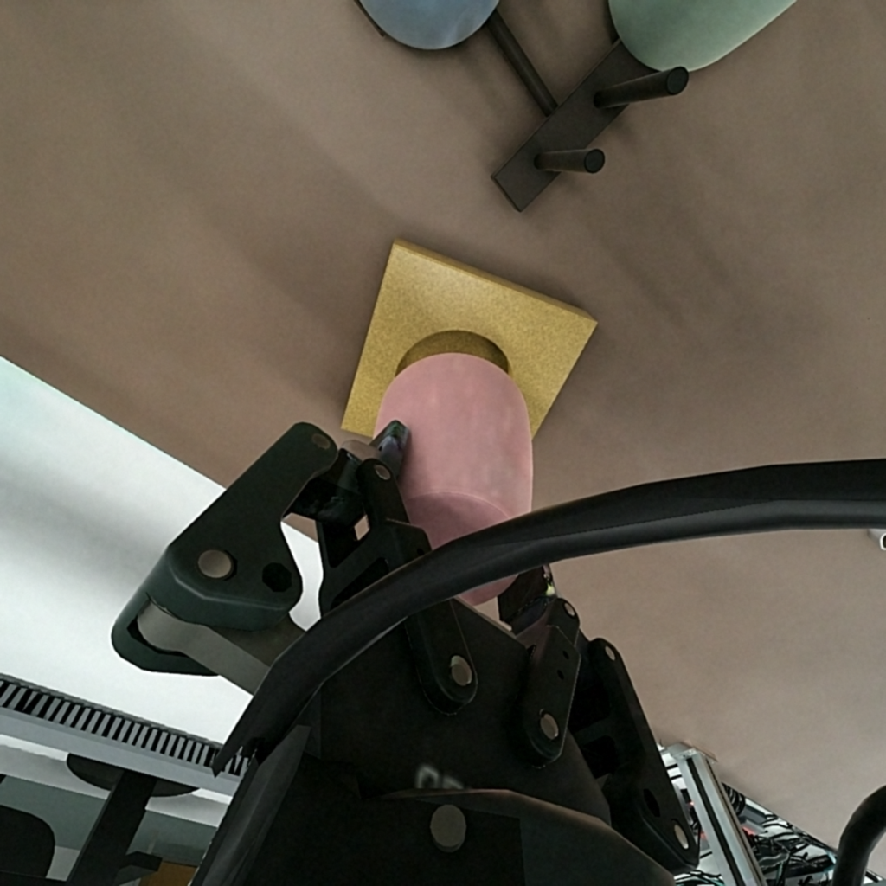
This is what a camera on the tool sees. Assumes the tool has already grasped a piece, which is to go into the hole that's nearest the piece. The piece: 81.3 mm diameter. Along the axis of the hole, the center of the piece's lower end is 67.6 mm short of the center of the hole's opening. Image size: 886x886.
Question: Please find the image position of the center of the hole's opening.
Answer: x=453, y=388
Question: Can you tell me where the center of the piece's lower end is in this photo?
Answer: x=453, y=425
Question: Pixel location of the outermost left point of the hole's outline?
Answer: x=394, y=396
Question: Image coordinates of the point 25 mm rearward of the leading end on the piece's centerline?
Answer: x=451, y=446
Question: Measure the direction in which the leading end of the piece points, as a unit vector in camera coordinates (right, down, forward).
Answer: [0.04, -0.46, 0.89]
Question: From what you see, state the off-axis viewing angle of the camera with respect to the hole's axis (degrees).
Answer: 26.0
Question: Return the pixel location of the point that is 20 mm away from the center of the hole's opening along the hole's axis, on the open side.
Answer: x=455, y=402
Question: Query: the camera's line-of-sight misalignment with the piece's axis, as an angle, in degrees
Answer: 25.3
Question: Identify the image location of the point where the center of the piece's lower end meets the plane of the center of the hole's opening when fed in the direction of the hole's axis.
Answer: x=447, y=374
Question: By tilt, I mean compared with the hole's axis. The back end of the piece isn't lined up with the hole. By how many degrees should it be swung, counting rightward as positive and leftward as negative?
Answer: +3.8°
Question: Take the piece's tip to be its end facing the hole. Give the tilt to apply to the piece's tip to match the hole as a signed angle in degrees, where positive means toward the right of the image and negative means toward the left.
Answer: -3.8°
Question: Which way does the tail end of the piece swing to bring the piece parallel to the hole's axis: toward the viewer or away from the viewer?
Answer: away
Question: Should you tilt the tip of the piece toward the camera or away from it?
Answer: toward
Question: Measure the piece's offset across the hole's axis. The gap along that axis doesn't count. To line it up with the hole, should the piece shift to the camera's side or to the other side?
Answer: the other side
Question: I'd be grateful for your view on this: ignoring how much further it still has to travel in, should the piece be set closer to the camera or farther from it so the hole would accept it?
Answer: farther
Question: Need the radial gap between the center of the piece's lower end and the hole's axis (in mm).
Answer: 11.7
